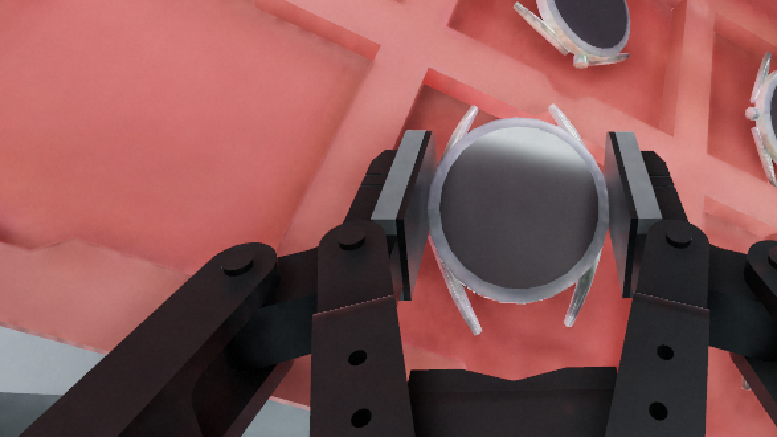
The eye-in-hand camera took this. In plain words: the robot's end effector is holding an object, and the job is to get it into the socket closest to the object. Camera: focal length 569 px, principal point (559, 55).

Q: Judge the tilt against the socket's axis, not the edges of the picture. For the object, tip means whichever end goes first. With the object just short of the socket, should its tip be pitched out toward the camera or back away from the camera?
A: Out toward the camera
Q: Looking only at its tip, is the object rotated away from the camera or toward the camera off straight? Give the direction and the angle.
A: Away from the camera, 19°
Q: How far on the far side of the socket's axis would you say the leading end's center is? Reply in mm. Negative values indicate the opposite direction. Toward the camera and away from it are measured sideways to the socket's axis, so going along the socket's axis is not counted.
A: -7.0
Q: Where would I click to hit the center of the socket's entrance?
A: (530, 233)
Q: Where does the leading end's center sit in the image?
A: (517, 210)
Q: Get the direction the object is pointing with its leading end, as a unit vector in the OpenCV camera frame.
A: [-0.15, 0.42, 0.89]
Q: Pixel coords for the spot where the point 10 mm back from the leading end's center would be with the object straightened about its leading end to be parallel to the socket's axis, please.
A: (533, 200)
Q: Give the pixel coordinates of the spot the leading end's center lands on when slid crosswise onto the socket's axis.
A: (549, 223)
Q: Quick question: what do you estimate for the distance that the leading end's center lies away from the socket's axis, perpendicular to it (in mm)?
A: 10.0 mm
